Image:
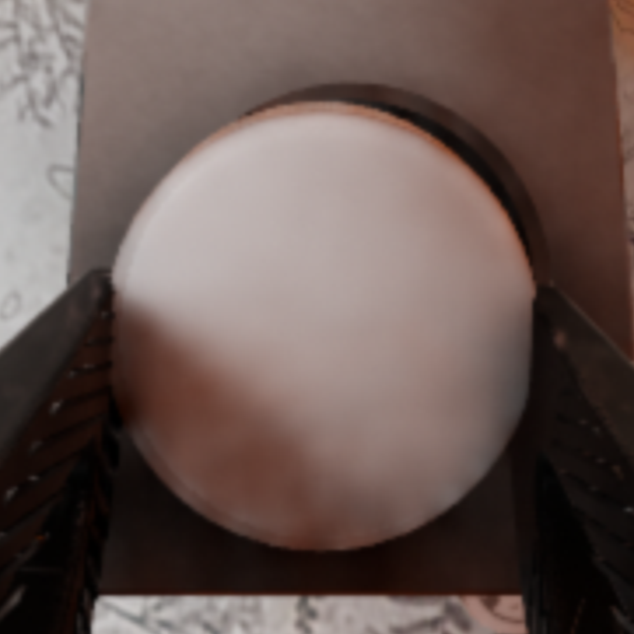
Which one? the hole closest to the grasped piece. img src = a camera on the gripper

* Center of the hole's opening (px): (353, 276)
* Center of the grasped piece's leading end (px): (321, 298)
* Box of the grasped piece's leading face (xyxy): [124, 102, 516, 497]
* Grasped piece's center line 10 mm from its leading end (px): (321, 320)
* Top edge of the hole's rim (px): (351, 82)
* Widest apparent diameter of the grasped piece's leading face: 396 px
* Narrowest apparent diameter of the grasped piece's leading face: 388 px
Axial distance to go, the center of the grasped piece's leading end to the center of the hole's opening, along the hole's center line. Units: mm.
Hard to tell from nearly end-on: probably 0 to 10 mm. A side view would help.
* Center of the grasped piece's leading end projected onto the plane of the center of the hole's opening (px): (320, 299)
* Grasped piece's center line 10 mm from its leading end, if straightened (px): (322, 294)
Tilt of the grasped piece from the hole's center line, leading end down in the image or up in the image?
Up
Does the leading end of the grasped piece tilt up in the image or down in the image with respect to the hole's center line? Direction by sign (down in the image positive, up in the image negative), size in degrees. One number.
-12.9
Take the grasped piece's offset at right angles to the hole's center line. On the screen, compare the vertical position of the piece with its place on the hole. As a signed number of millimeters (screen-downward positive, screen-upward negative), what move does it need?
-2.3 mm
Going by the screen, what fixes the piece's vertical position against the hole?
Bring it higher
